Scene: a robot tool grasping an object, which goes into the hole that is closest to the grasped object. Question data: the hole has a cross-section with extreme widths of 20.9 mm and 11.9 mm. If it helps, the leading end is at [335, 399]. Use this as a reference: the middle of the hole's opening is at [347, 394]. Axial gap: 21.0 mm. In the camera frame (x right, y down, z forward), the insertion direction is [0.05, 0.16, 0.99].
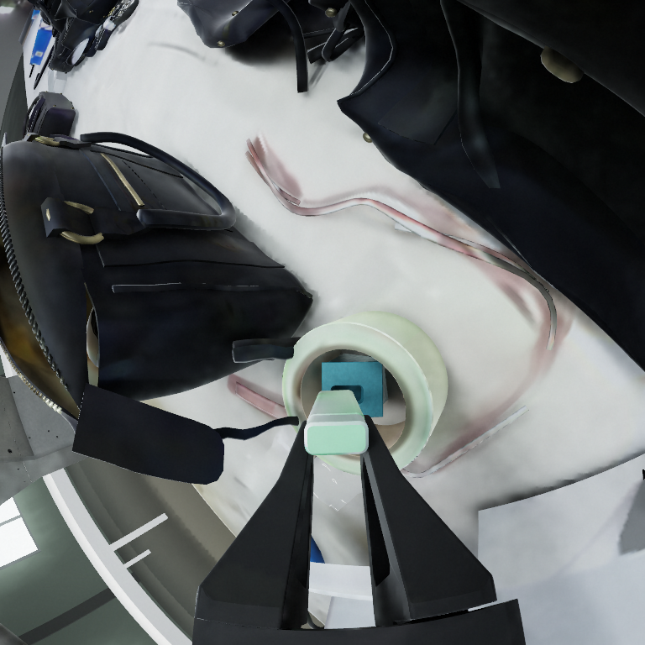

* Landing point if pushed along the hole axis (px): [336, 397]

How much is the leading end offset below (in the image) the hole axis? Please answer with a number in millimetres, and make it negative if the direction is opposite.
1.6

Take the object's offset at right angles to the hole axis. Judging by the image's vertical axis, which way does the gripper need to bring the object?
Up
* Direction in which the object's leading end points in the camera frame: [0.04, 0.09, 0.99]
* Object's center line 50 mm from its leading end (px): [336, 416]
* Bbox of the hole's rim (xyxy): [330, 385, 363, 404]

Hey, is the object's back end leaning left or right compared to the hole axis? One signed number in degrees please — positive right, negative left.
1

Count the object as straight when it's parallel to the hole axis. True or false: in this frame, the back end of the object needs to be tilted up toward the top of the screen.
True
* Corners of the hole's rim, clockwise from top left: [330, 385], [363, 385], [363, 403], [330, 404]
